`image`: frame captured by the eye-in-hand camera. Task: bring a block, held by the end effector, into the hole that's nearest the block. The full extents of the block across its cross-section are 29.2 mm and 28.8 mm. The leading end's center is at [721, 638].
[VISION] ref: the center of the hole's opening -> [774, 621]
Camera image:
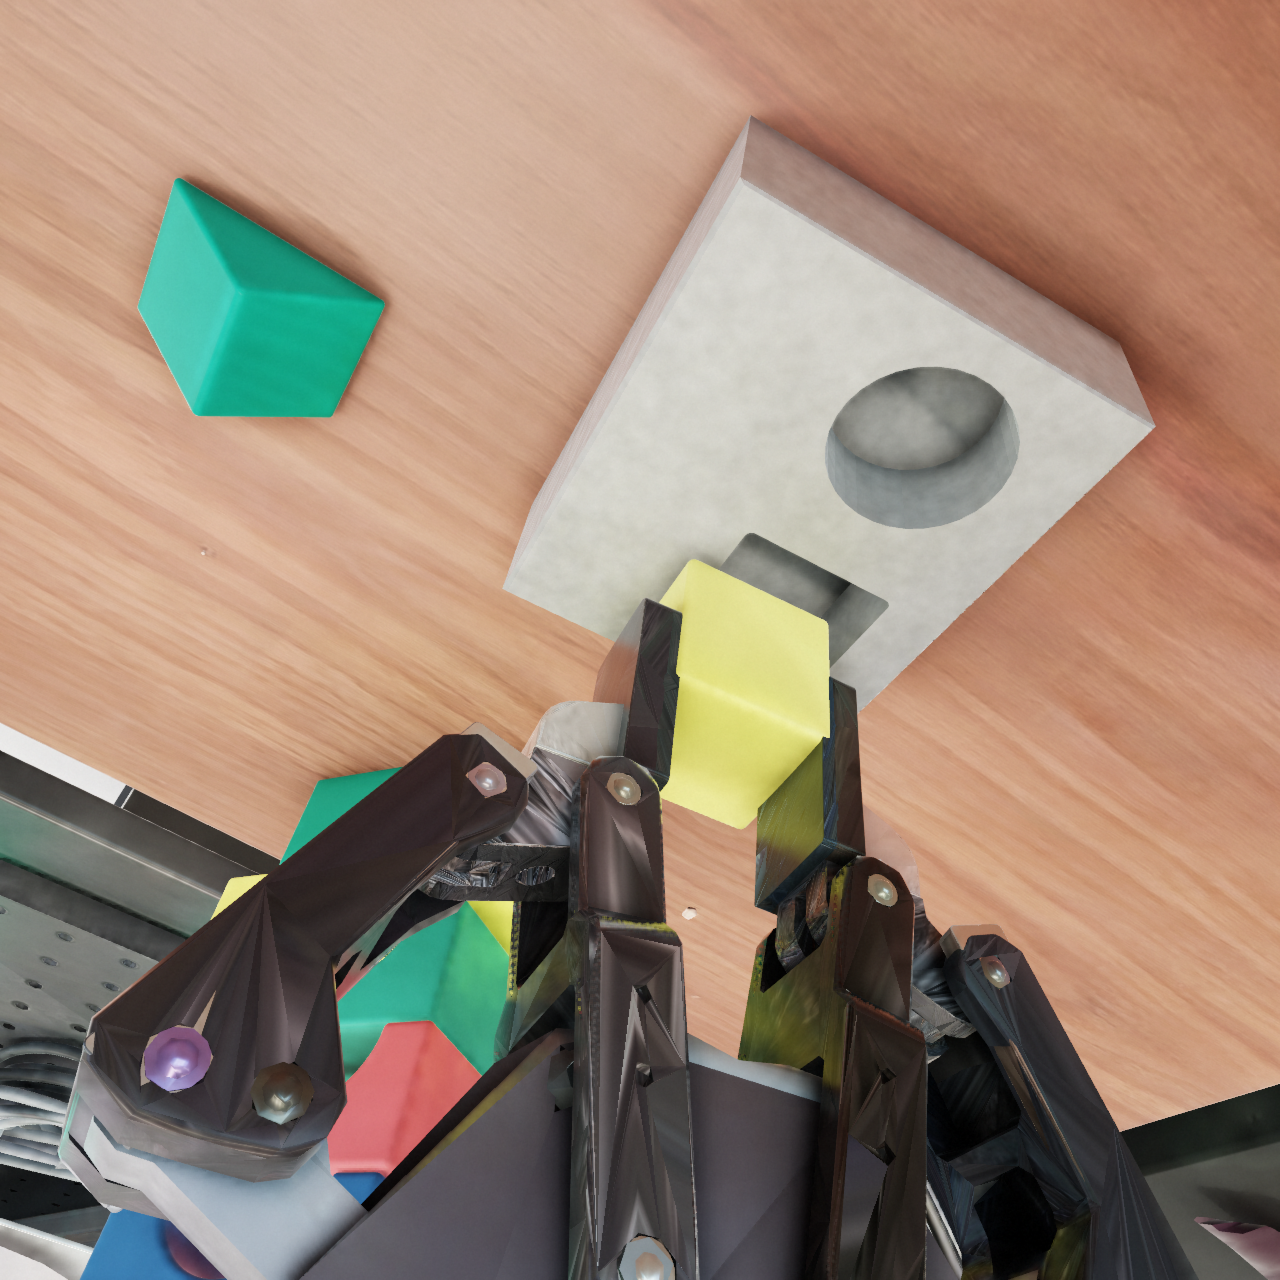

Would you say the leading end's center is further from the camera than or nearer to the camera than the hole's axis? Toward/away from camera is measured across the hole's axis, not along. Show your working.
Leading end at [721, 638], hole at [774, 621]
Gap along the axis ≈ 1.9 mm
Pushed straight in, it lands at [722, 631]
Its miss has a component of 14.2 px further from the camera
Scale that way ≈ 4.03 px/mm
Offset = 14.2 / 4.03 = 3.5 mm
Final answer: Further

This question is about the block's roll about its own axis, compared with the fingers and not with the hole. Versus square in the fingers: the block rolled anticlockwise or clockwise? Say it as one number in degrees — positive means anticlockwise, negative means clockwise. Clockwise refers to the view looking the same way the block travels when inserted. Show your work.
Across its leading end, its midline runs from [653, 607] to [787, 668]
Square in the fingers, that would run from [652, 608] to [788, 668]
So it's rolled about 1° clockwise
Final answer: -1

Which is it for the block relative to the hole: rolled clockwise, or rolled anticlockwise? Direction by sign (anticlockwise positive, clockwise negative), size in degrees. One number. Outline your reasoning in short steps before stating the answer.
Across its leading end, its midline runs from [653, 607] to [787, 668]
Matched to the hole, that would run from [653, 606] to [787, 669]
So it's rolled about 1° anticlockwise
Final answer: 1

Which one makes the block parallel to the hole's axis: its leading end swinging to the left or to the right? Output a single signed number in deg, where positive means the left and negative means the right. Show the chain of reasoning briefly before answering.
Leading end at [721, 638]
20 mm back along its center line: [714, 716]
If it were straight, that would be at [713, 716]
The difference has a component of 1.5 px to the right
At about 5.82 px/mm, that's 1.5 / 5.82 = 0.3 mm
Its rear end leans asin(0.3 / 20) = 1° that way, so its leading end points to the left
Final answer: -1
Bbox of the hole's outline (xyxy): [665, 530, 891, 701]
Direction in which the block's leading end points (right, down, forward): [0.12, -0.68, 0.73]
